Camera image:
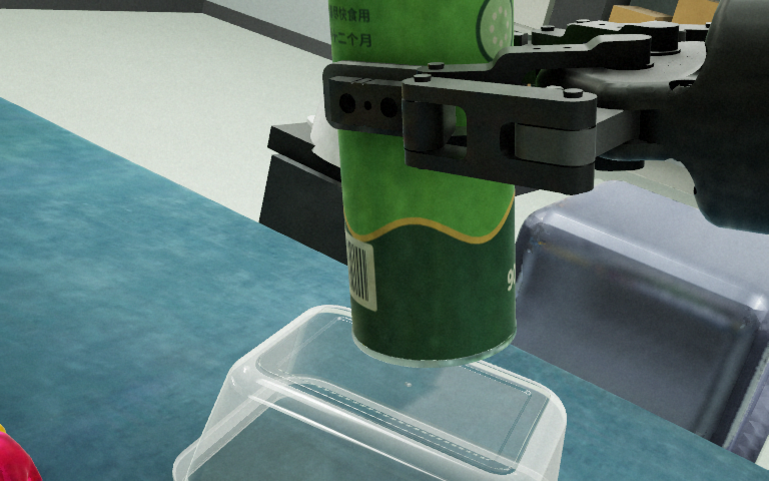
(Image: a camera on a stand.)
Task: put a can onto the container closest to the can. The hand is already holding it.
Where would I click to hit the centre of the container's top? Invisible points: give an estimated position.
(407, 380)
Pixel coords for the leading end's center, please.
(433, 329)
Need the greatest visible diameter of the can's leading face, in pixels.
165 px
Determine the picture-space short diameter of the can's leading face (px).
73 px
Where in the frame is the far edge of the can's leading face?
(442, 295)
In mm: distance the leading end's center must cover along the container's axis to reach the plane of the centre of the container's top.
17.0 mm
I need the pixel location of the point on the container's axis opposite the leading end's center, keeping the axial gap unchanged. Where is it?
(418, 342)
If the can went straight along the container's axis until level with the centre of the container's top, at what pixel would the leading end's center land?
(423, 365)
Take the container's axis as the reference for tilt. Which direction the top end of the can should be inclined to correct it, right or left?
It should be inclined to the right.
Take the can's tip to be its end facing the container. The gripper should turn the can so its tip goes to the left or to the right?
So the tip goes to the left.
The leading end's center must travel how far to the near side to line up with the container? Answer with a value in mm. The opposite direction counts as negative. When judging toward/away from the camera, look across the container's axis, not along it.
+15.1
